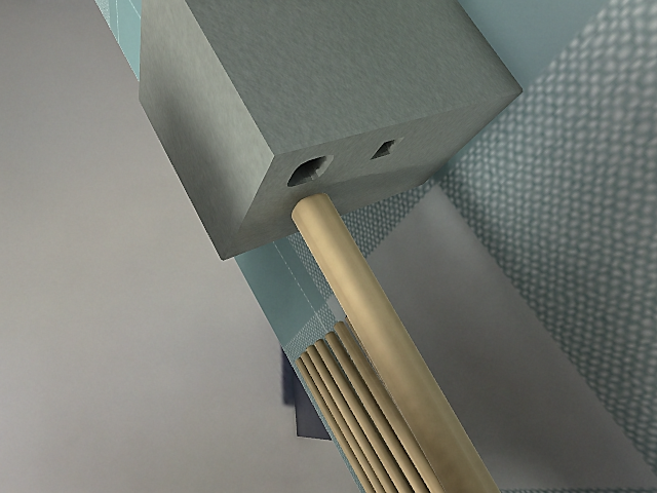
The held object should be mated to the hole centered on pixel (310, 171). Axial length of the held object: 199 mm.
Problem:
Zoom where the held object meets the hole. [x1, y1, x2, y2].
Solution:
[170, 70, 460, 360]
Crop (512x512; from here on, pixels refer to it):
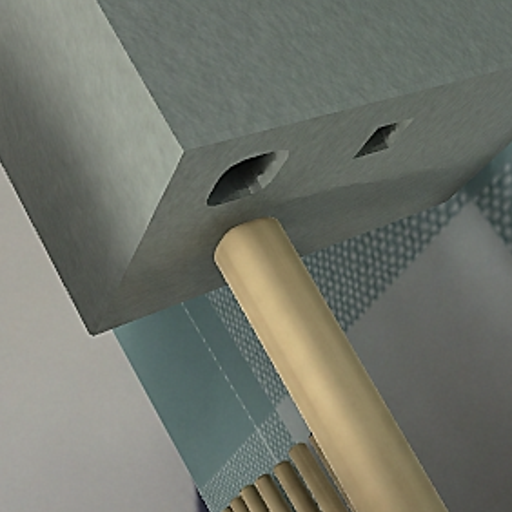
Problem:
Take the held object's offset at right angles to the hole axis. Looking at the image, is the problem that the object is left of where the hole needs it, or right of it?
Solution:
It's left of it.
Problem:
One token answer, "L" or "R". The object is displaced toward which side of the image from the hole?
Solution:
L
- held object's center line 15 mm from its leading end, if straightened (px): [328, 381]
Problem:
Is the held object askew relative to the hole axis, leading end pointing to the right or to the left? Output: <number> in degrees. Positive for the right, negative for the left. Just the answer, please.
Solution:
0
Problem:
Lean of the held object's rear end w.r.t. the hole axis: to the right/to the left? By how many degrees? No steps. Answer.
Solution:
0°
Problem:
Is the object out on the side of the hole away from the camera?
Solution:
Yes
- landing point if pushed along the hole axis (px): [235, 221]
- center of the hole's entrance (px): [247, 178]
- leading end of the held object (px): [242, 234]
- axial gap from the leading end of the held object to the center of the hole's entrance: 1.4 mm
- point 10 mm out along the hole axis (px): [310, 285]
